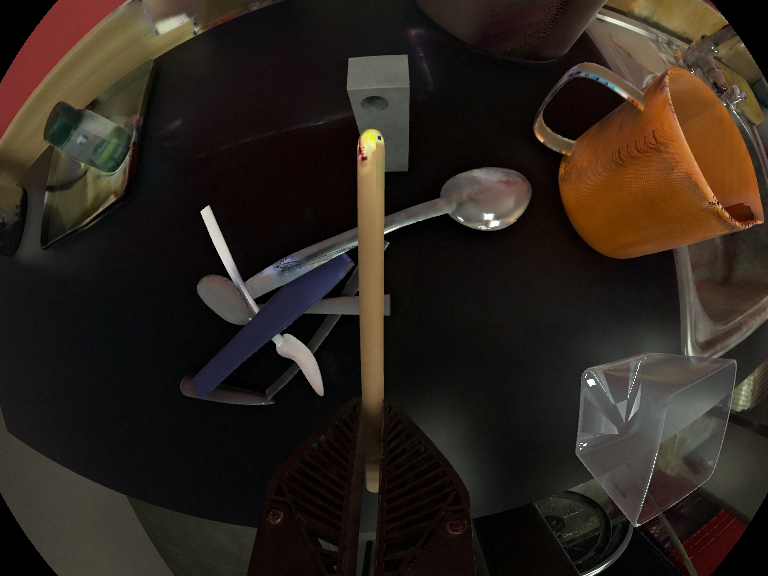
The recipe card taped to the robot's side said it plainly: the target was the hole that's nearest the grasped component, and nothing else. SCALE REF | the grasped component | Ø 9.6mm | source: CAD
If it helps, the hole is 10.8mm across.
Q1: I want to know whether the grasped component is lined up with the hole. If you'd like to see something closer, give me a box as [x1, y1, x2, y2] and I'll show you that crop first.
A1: [270, 60, 440, 230]
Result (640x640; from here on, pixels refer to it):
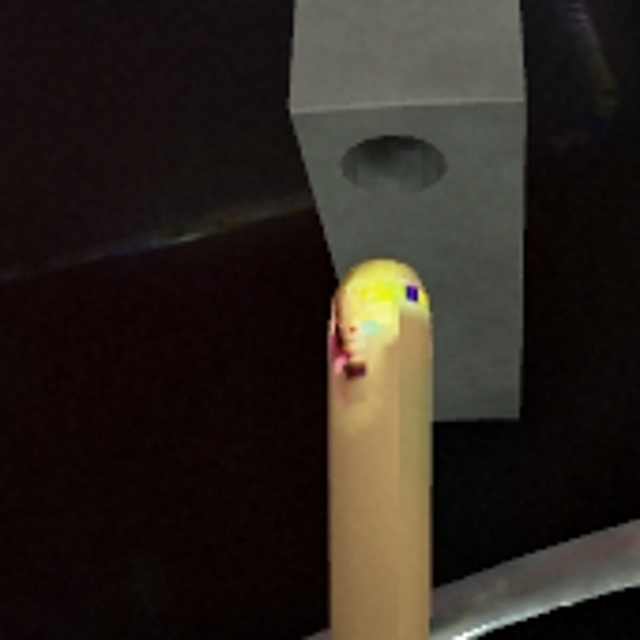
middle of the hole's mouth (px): (393, 166)
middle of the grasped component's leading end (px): (381, 264)
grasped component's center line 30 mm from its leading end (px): (380, 560)
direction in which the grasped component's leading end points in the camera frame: [-0.01, -1.00, -0.04]
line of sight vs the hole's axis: 54 degrees
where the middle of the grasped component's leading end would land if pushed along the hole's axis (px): (382, 160)

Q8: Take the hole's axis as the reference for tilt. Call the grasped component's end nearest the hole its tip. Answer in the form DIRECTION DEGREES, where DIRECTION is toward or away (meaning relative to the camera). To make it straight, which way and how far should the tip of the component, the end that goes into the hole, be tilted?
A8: away 3
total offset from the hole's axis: 1.5 mm
